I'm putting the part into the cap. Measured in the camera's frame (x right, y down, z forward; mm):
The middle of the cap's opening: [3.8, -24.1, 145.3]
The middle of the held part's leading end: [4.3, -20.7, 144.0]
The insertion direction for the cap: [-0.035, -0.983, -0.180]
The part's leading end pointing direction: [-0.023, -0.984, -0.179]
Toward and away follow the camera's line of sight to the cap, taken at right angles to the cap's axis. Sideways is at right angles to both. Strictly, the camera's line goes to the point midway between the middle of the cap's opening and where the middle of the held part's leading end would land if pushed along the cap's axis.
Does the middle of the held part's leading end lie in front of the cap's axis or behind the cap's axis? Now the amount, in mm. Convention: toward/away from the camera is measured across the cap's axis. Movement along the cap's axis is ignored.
In front, 1.8 mm

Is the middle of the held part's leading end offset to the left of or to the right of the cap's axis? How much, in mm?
Right, 0.4 mm

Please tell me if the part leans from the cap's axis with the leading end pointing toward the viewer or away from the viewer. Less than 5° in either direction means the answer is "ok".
ok

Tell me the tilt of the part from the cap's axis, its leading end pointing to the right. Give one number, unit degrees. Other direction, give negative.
1
